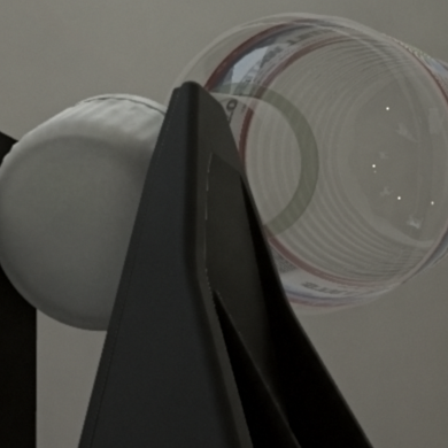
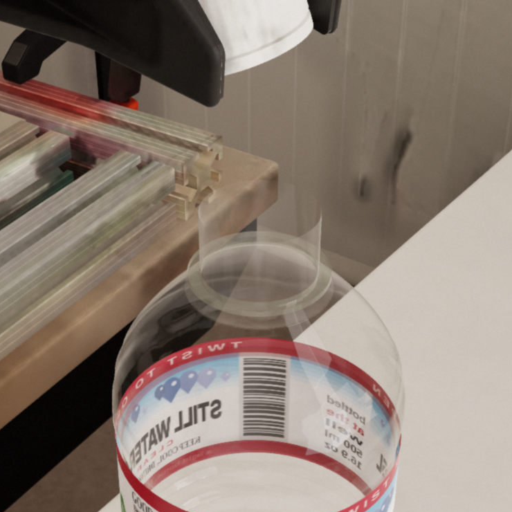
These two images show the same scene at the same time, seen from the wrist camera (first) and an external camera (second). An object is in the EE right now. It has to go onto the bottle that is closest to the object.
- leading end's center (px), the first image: [122, 194]
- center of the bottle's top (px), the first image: [238, 162]
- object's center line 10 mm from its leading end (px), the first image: [98, 217]
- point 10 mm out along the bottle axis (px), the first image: [216, 162]
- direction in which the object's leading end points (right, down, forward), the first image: [0.32, -0.16, 0.93]
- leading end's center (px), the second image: [238, 46]
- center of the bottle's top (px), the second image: [259, 268]
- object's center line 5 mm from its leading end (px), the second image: [230, 20]
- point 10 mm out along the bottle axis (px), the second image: [259, 226]
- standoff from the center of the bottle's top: 47 mm
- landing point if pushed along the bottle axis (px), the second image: [239, 262]
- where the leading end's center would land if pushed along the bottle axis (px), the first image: [250, 183]
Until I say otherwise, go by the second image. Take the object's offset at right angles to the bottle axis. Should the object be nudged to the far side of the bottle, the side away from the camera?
No
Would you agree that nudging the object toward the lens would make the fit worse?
No
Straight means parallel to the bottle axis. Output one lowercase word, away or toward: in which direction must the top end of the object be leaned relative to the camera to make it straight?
toward
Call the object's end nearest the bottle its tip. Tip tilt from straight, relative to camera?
6° toward the camera.
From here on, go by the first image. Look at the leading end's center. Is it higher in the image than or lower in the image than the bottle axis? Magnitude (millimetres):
lower, 4 mm
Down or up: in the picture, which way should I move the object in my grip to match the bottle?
up
